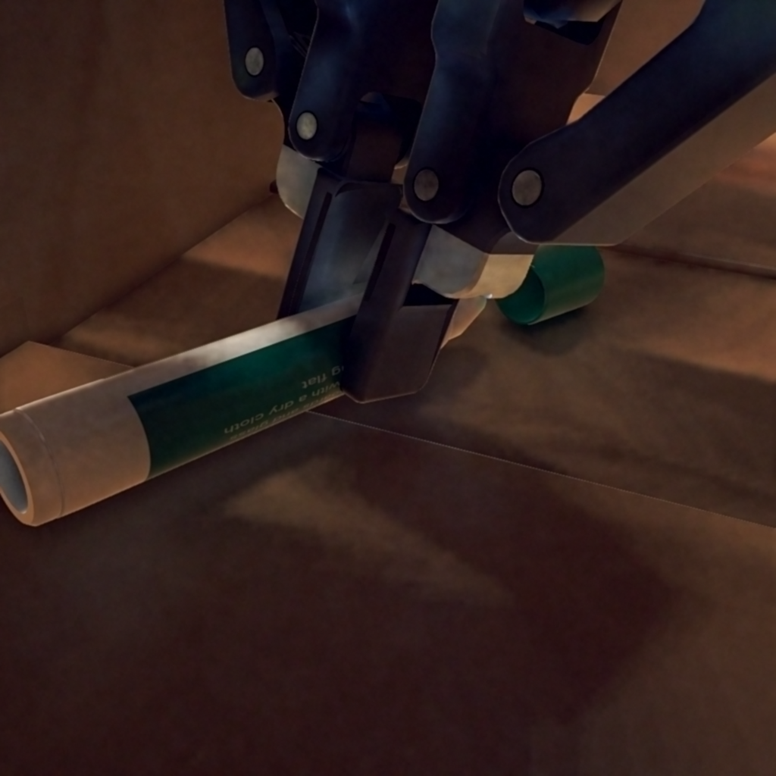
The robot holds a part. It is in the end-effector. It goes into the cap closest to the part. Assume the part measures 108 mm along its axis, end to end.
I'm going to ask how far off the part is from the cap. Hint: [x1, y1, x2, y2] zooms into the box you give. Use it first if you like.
[450, 220, 580, 350]
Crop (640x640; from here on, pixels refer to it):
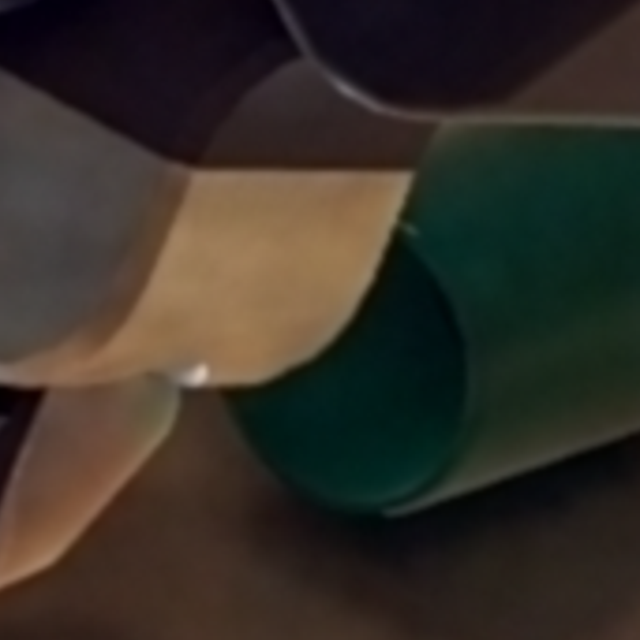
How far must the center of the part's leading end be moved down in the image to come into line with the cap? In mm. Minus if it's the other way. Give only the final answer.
+3.5
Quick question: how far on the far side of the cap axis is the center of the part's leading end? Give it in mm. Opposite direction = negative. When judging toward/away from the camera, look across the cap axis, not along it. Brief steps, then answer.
Leading end at (112, 372), cap at (339, 357)
Gap along the axis ≈ 11.4 mm
Pushed straight in, it lands at (260, 312)
Its miss has a component of 56.1 px farther from the camera
Scale that way ≈ 16.15 px/mm
Offset = 56.1 / 16.15 = 3.5 mm
So: +3.5
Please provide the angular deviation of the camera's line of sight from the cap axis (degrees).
39
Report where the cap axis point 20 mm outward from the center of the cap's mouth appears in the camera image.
(75, 470)
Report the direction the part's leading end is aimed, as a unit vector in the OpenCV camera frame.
[0.70, -0.32, 0.64]
